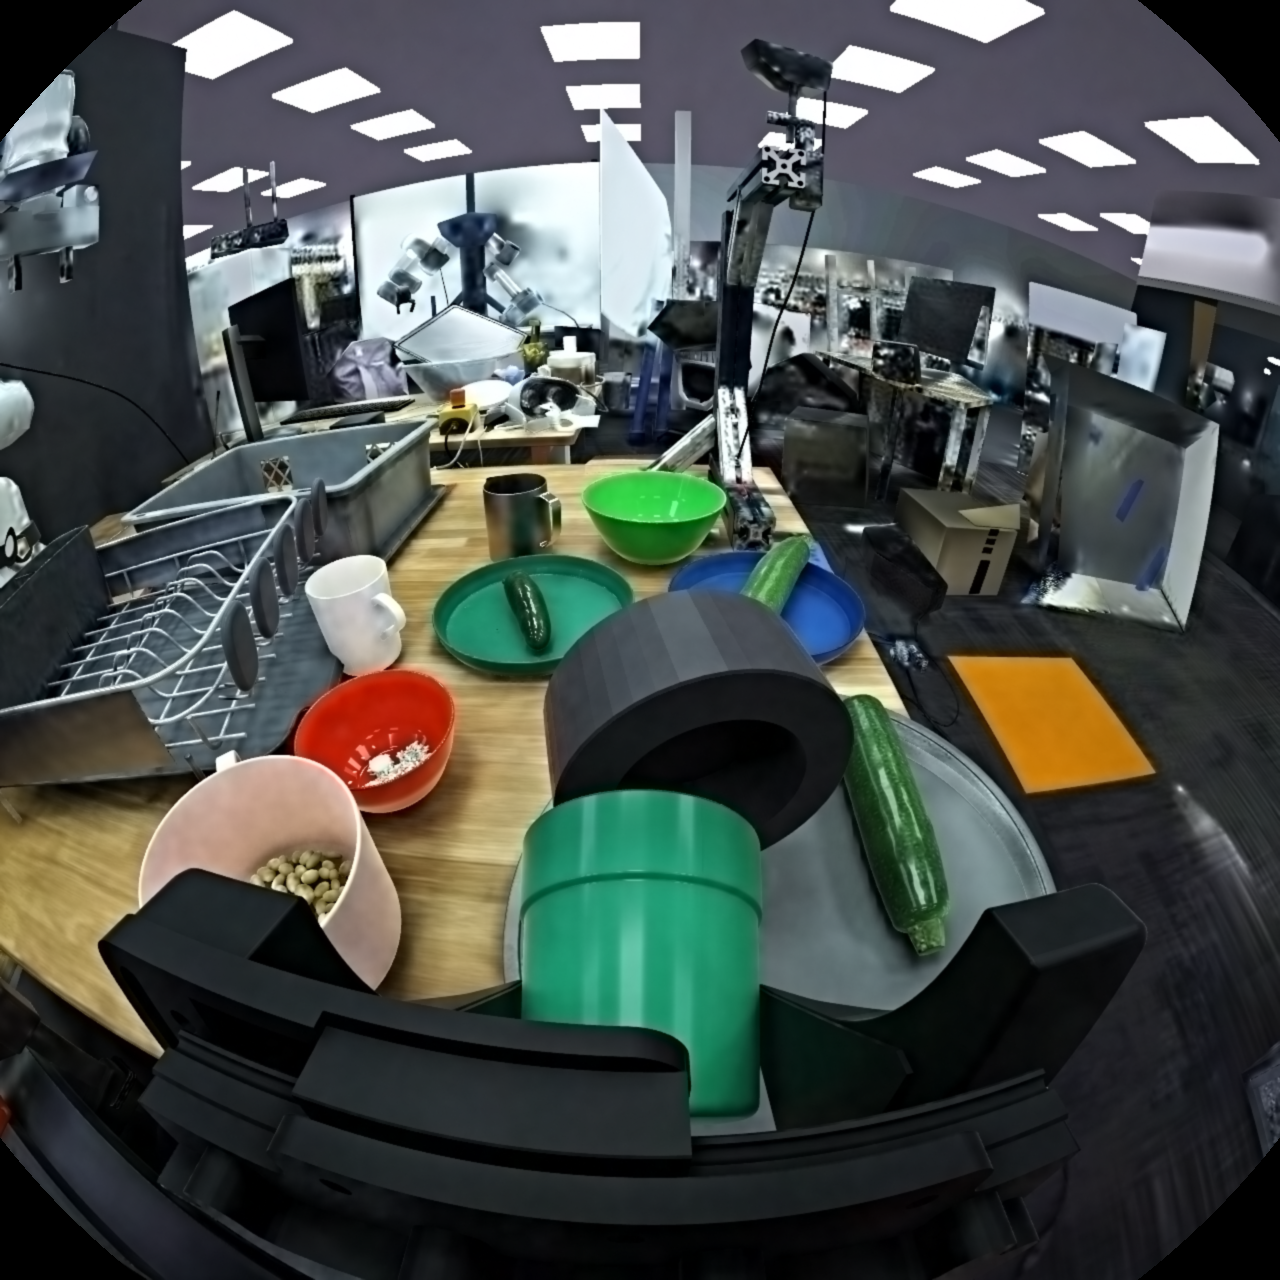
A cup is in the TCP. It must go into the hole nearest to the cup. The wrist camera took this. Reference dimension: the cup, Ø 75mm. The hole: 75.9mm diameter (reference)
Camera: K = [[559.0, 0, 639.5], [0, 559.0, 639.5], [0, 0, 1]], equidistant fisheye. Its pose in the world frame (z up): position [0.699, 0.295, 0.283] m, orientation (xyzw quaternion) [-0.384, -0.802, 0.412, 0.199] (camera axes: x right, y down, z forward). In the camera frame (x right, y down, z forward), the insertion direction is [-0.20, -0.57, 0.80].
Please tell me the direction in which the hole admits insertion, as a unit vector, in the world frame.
[-0.64, -0.77, 0.00]
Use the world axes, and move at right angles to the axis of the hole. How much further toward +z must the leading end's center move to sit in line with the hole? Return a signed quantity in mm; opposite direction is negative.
-9.8
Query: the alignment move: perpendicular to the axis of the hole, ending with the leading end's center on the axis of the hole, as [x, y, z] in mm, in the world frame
[-25.1, 21.0, -9.8]
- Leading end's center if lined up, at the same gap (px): [735, 855]
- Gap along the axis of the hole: 28.2 mm
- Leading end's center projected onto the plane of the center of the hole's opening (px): [625, 791]
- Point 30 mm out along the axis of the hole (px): [737, 859]
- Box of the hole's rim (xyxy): [611, 719, 806, 851]
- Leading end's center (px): [641, 858]
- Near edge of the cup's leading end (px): [611, 789]
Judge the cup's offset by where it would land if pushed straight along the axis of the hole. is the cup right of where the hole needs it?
no
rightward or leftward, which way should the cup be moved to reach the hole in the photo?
rightward
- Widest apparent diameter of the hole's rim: 204 px
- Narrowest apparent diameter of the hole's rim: 118 px
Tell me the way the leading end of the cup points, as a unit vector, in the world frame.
[-0.78, -0.62, 0.03]
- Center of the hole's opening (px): [712, 794]
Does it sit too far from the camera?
No.
